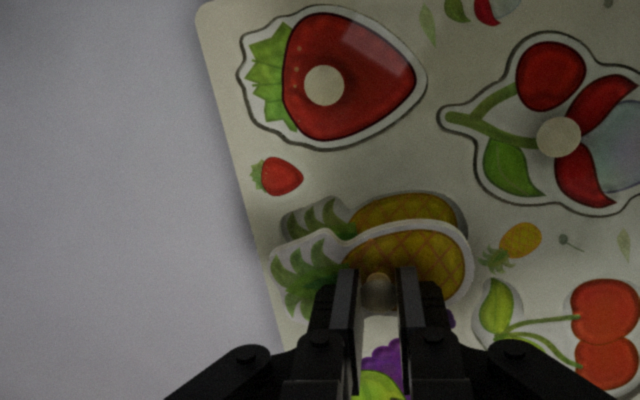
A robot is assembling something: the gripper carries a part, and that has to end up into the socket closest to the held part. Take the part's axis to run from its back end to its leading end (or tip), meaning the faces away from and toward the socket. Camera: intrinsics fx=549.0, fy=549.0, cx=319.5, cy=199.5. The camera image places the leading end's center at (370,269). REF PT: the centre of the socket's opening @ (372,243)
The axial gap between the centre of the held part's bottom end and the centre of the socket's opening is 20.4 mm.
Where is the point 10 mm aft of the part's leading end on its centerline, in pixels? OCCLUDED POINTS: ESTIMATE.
(370,287)
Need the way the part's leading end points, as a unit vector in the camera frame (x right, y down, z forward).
[0.09, -0.46, 0.88]
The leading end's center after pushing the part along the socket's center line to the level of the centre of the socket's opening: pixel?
(375,242)
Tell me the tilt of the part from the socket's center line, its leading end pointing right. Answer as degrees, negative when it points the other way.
-5
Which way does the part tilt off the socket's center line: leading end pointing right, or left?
Left
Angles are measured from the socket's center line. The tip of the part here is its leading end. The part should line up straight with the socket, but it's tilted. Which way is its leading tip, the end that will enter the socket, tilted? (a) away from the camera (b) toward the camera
b
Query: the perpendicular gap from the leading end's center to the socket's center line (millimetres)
0.9
